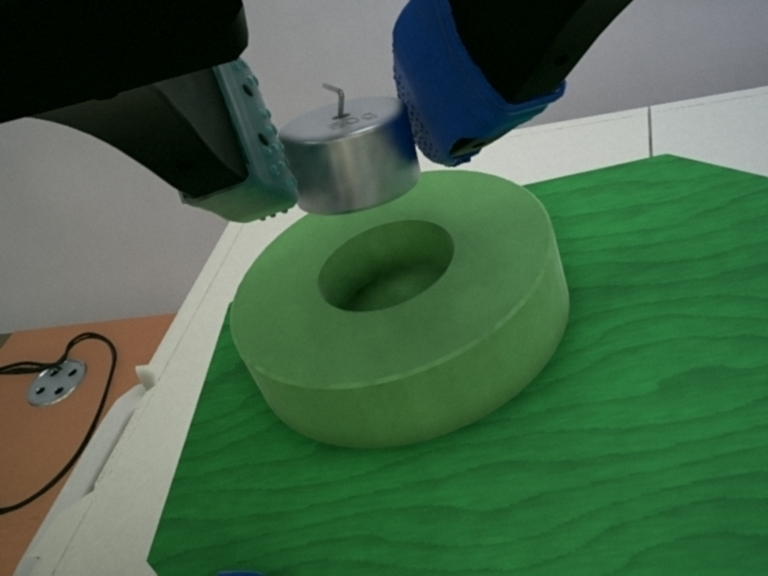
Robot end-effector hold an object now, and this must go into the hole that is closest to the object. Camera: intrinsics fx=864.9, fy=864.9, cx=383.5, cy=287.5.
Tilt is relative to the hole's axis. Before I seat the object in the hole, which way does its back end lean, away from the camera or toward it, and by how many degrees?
Away from the camera, by 10 degrees.
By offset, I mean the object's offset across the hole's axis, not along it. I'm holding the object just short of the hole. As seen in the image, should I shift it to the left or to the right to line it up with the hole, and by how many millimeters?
To the left, 0.6 mm
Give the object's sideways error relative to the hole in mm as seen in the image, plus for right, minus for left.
+0.6 mm
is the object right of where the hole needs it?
yes
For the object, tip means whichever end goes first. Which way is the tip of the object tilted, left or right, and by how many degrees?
Left, 7 degrees
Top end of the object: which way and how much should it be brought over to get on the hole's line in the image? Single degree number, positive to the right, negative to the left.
-7°
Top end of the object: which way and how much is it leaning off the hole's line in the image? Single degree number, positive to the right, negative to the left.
7°
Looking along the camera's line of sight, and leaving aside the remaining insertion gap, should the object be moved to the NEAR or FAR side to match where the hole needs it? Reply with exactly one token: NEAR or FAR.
NEAR
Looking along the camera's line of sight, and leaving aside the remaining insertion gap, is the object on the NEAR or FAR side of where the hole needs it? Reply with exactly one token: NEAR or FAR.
FAR
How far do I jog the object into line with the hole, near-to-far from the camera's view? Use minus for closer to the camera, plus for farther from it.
-1.5 mm
